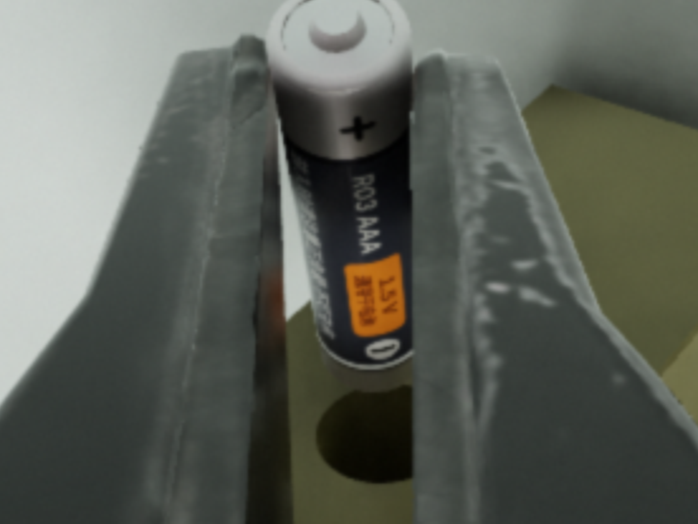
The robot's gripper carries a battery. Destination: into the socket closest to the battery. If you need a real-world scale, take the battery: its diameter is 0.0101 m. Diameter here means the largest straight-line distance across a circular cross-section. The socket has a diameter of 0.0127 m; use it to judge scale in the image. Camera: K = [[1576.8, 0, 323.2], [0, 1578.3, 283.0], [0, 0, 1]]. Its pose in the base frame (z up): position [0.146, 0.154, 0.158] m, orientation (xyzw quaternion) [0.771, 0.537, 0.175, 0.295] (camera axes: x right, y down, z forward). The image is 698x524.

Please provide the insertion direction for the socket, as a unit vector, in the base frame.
[0.96, -0.26, 0.00]
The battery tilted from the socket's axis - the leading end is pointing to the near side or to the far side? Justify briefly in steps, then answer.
If it were straight, the battery would be seen about 48° from end-on
It's seen about 31° from end-on
Its tail end leans 48 - 31 = 17° to the near side, so its leading end points to the far side
So: Far side
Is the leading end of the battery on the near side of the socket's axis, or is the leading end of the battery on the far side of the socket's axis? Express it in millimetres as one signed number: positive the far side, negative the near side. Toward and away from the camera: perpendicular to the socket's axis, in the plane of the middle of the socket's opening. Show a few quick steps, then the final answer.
Leading end at (375, 346), socket at (385, 431)
Gap along the axis ≈ 5.3 mm
Pushed straight in, it lands at (380, 389)
Its miss has a component of 43.0 px to the far side
Scale that way ≈ 7.59 px/mm
Offset = 43.0 / 7.59 = 5.7 mm
So: +5.7
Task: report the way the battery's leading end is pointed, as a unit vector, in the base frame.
[0.92, -0.28, -0.29]
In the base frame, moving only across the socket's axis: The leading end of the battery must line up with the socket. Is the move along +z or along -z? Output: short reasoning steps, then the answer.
Move right ≈ 0.0 mm, along [0.26, 0.96, -0.10]
Move to the far side ≈ -5.7 mm, along [-0.03, -0.09, -1.00]
z: 0.0 × -0.1 + -5.7 × -1.0 = 5.7 mm
So: +z
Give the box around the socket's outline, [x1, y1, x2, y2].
[315, 383, 454, 483]
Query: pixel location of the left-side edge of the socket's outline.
(315, 439)
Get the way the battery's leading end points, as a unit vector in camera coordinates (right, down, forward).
[0.09, 0.54, 0.83]
